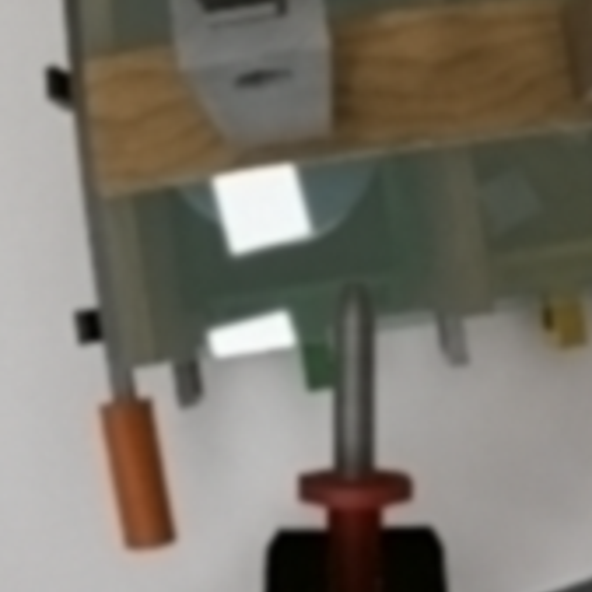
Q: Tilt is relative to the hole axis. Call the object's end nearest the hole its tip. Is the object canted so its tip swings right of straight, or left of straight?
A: Right
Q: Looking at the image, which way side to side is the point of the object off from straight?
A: Right
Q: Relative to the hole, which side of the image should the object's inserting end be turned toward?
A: Left
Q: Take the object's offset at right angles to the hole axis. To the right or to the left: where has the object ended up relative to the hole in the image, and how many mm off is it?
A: To the right, 8.8 mm
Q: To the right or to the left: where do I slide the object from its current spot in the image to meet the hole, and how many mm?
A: To the left, 8.8 mm
